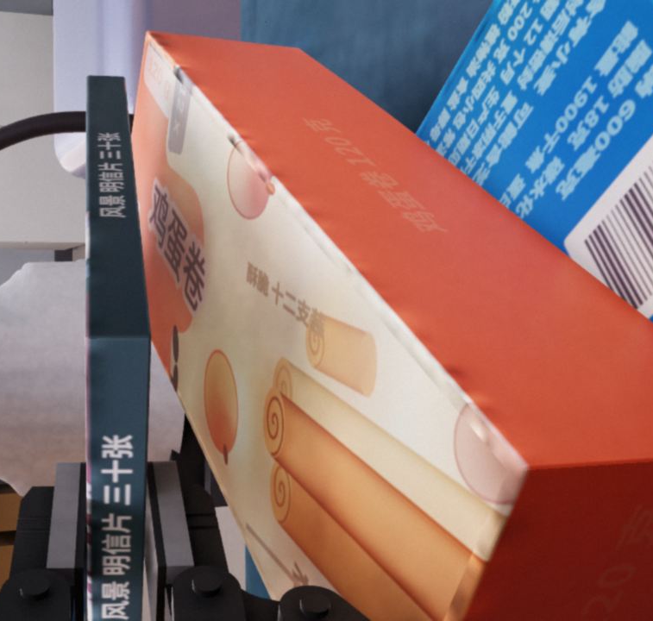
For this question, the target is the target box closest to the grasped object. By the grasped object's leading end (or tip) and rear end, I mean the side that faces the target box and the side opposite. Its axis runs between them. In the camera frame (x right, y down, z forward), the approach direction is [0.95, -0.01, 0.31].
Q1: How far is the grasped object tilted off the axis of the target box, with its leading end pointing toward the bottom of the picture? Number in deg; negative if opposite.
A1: 0
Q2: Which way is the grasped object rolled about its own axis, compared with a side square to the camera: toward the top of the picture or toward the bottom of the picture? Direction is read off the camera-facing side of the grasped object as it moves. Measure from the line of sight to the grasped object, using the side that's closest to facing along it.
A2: down
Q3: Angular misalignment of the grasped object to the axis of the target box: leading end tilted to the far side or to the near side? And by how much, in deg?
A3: 14° to the near side
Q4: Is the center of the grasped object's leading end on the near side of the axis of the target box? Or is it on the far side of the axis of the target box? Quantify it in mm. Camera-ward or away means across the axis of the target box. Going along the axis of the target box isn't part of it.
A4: 13.5 mm to the far side
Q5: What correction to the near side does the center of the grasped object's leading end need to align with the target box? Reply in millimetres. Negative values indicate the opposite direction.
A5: 13.5
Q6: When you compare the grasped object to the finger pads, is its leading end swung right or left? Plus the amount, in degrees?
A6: 90° right
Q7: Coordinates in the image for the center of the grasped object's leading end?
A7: (131, 337)
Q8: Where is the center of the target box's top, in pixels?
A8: (227, 318)
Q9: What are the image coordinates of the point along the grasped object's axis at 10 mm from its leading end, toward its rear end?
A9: (94, 337)
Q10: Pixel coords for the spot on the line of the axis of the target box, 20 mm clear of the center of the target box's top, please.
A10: (155, 319)
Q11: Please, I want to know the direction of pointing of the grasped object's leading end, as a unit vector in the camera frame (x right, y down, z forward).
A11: [1.00, -0.01, 0.08]
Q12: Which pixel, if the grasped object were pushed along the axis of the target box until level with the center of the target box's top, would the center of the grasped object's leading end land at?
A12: (210, 336)
